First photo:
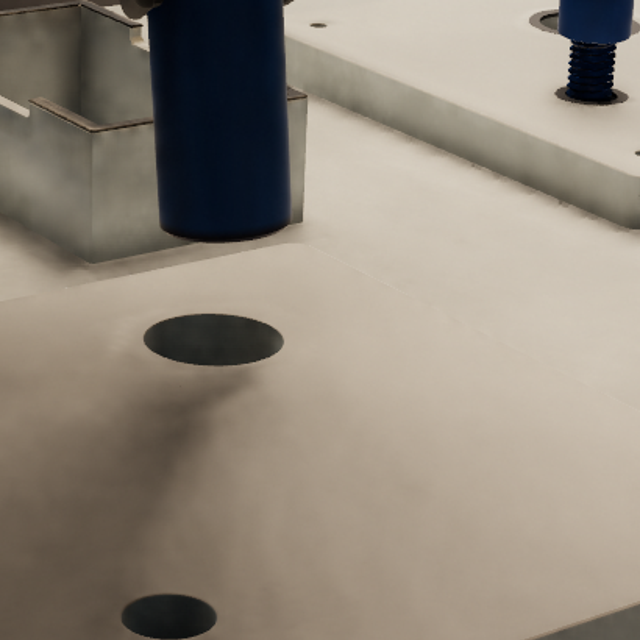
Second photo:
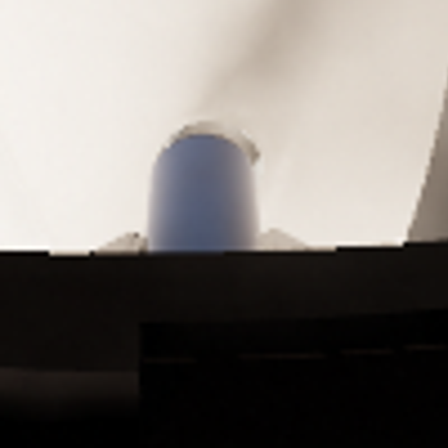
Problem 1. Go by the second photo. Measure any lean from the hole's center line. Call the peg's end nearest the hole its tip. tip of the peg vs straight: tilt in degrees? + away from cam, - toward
-4°

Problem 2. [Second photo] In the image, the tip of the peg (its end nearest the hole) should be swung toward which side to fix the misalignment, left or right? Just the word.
right

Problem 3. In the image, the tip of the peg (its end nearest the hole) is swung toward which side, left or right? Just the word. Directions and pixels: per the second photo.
left

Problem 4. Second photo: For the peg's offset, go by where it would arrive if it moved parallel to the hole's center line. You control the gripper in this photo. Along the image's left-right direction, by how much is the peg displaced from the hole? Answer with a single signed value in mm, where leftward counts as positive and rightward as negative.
+0.8 mm

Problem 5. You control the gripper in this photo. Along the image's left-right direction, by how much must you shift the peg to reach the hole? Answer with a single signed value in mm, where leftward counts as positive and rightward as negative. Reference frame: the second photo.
-0.8 mm

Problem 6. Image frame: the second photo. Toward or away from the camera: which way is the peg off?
Toward the camera
